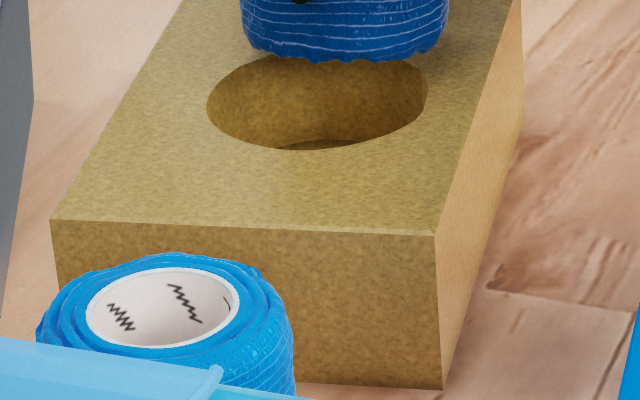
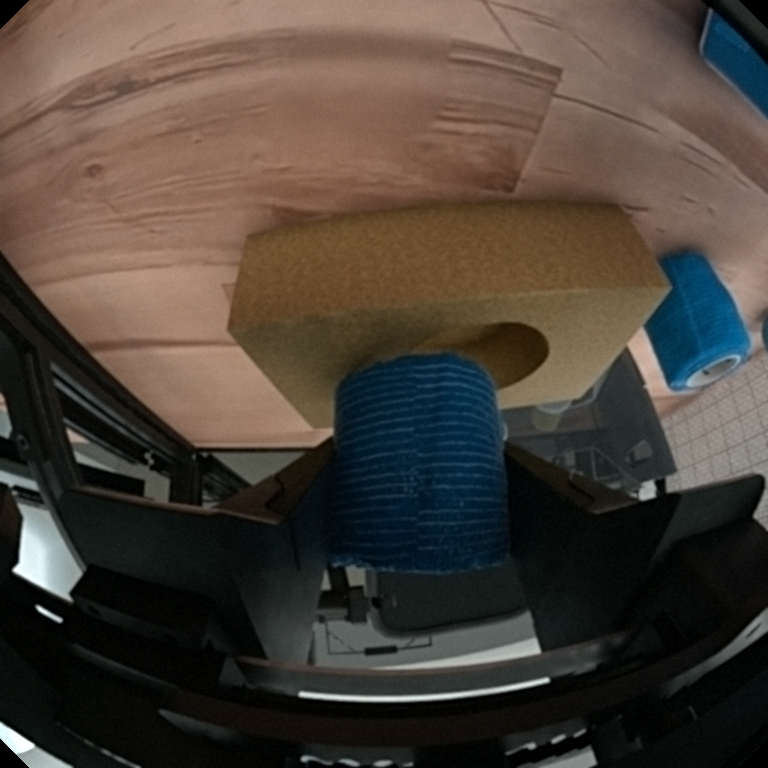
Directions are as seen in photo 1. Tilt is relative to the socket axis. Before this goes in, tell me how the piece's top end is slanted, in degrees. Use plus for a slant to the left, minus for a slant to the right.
-2°
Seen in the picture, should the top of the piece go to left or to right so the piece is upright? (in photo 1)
left
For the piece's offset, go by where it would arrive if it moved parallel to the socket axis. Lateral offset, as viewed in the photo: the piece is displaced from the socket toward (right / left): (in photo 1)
Right
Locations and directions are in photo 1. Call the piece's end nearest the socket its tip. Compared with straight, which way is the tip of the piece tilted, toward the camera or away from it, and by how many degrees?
Toward the camera, 4°
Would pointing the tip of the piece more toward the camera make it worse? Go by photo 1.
Yes
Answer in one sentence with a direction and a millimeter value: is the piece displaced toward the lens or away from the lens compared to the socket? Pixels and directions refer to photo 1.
It is displaced 19.6 mm away from the lens.
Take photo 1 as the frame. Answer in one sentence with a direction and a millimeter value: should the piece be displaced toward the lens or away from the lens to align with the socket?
It should be displaced 19.6 mm toward the lens.
